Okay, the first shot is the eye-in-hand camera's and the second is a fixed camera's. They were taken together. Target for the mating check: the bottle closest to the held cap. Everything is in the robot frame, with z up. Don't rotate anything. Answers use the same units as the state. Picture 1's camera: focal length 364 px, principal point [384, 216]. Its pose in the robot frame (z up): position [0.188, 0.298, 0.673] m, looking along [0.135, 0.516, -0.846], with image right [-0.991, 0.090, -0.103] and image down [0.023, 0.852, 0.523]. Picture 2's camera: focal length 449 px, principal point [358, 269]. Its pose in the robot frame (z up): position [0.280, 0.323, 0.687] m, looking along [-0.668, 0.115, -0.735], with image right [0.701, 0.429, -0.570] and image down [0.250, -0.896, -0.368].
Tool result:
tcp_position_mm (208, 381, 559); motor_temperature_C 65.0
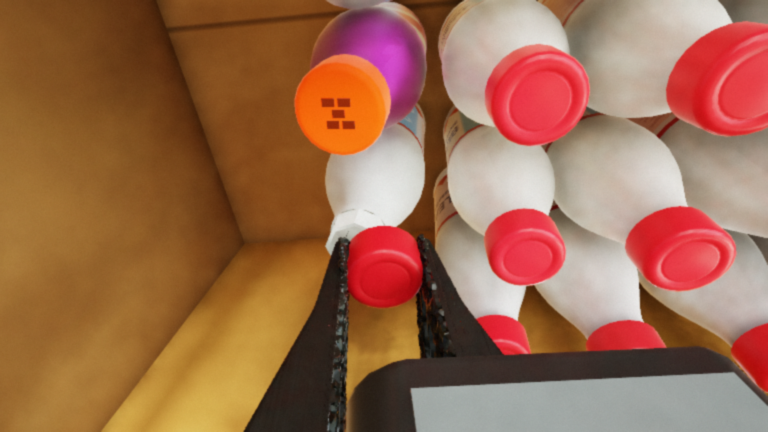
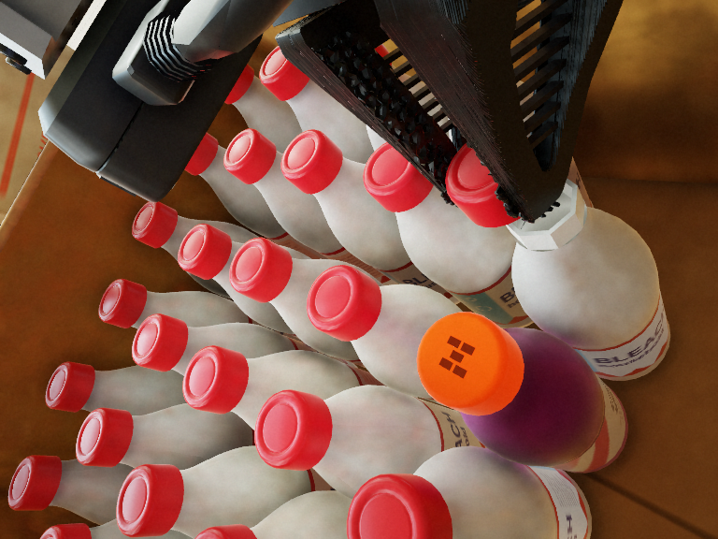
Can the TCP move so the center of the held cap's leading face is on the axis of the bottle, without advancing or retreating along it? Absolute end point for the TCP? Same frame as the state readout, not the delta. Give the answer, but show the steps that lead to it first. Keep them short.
Now at (208, 381, 559)
Move by (11, -2, 0)
x: 208 + 11 = 219
y: 381 - 2 = 379
z: 559 + 0 = 559
So: (219, 379, 559)
